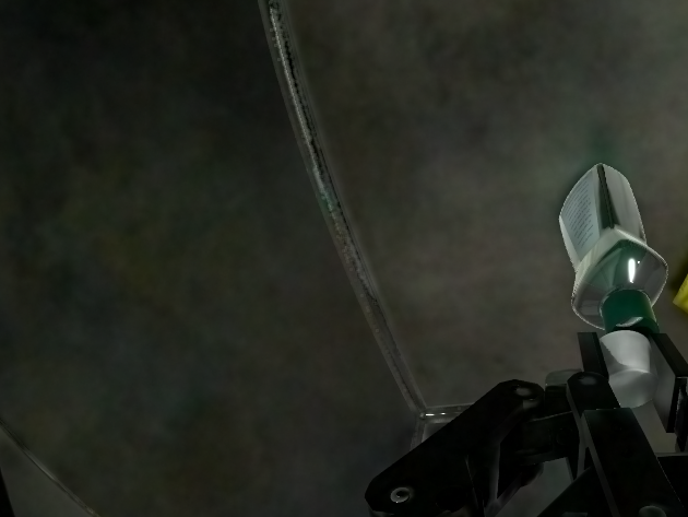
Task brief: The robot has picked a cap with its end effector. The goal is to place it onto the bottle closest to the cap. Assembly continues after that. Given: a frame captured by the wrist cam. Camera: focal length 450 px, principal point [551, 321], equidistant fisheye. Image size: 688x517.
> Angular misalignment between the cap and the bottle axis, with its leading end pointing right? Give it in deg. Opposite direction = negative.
2
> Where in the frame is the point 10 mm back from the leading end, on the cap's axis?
[624, 372]
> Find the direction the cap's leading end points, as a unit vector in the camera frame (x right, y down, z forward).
[-0.04, -0.69, 0.72]
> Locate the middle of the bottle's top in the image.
[633, 335]
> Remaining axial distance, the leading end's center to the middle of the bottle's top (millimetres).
4 mm
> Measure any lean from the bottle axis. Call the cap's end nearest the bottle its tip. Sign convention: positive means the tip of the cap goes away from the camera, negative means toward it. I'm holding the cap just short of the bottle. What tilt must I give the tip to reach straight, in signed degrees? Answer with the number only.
4
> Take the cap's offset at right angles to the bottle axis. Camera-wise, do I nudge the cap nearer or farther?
nearer
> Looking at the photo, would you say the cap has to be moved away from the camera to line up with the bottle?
No
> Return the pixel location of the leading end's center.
[620, 351]
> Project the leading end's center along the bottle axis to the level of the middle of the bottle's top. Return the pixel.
[618, 343]
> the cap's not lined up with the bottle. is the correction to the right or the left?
to the right
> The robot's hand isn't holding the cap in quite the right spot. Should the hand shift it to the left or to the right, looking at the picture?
It should shift it to the right.
